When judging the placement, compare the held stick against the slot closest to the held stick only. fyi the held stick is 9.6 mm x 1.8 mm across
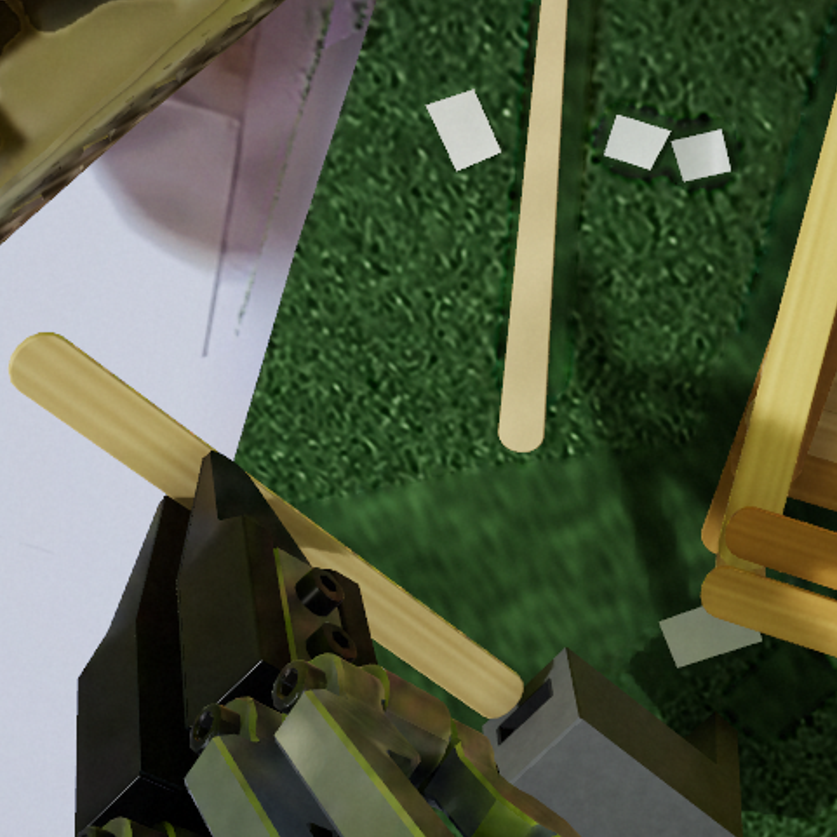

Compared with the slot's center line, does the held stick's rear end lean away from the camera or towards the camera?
Towards
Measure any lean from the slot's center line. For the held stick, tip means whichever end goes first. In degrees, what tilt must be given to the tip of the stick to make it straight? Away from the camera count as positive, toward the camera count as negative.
-16°
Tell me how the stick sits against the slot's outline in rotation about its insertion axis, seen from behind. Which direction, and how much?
Counterclockwise, 13 degrees
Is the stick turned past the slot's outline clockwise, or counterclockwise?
counterclockwise
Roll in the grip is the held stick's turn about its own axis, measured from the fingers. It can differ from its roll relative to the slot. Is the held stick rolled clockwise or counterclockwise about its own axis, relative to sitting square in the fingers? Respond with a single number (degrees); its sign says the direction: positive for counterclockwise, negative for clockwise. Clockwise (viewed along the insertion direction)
+14
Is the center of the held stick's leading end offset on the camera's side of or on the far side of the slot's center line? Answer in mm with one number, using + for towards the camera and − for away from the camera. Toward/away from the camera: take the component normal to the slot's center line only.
-0.3
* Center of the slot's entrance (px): [524, 712]
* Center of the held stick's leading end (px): [513, 704]
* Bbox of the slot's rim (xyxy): [499, 681, 550, 743]
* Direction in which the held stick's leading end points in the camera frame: [0.63, 0.57, 0.53]
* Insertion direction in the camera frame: [0.74, 0.62, 0.28]
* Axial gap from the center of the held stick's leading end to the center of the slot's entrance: 2.5 mm
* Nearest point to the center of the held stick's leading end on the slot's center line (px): [514, 704]
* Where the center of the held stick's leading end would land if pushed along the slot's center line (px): [523, 711]
